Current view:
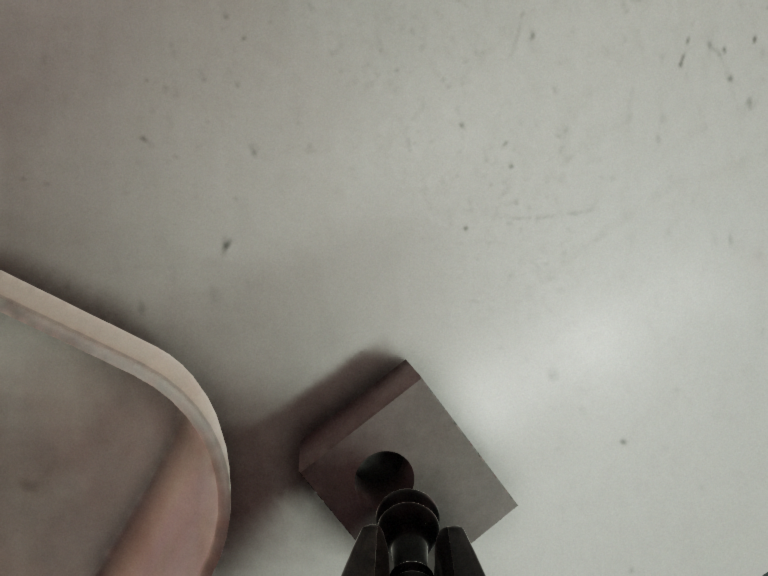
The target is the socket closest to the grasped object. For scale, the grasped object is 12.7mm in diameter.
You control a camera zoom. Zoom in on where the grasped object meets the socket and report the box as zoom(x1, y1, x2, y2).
zoom(250, 356, 470, 576)
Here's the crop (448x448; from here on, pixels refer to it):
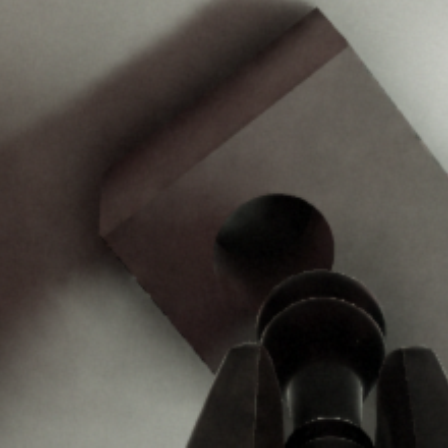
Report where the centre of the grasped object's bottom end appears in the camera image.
[320, 323]
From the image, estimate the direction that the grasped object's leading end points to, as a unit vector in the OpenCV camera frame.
[0.00, -0.26, 0.97]
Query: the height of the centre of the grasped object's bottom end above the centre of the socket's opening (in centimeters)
1.1 cm
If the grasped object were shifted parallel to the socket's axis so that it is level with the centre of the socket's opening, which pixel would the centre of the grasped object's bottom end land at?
[301, 272]
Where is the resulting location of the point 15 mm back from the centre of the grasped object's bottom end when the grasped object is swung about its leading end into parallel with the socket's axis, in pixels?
[353, 411]
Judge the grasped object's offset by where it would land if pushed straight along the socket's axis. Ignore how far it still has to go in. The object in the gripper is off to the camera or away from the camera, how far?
Away from the camera, 3 mm.
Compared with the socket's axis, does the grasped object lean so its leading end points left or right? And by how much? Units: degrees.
Right, 11.0°
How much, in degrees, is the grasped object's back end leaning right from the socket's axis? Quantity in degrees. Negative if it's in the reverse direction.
-11.0
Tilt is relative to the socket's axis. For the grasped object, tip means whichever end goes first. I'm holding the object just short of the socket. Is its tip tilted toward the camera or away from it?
Toward the camera.
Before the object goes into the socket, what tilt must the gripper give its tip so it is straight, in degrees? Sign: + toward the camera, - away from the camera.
-7.7°
